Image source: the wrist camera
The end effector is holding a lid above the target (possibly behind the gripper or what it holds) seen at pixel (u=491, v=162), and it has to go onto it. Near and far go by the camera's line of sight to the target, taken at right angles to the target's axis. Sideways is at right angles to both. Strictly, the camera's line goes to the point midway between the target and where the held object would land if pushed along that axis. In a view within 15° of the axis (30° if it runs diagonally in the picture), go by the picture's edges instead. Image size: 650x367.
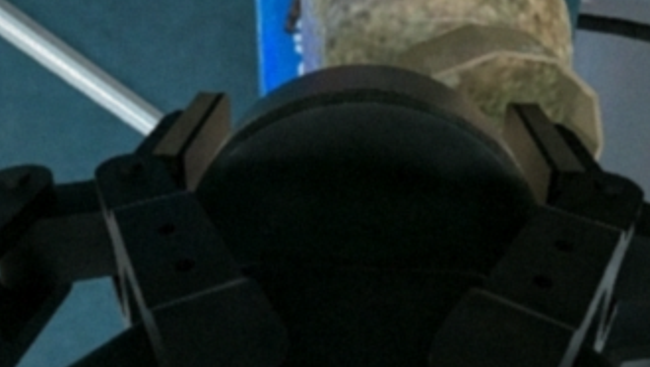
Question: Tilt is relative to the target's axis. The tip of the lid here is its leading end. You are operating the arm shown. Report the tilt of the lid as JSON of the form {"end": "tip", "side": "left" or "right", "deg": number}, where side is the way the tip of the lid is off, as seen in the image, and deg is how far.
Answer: {"end": "tip", "side": "right", "deg": 7.2}

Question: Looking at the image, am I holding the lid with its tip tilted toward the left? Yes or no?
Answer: No

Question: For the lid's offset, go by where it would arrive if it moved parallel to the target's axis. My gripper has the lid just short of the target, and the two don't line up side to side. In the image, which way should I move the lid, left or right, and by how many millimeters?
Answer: Right, 30.5 mm

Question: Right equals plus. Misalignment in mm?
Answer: -30.5 mm

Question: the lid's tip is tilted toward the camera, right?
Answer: no

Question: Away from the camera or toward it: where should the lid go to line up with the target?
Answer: Away from it
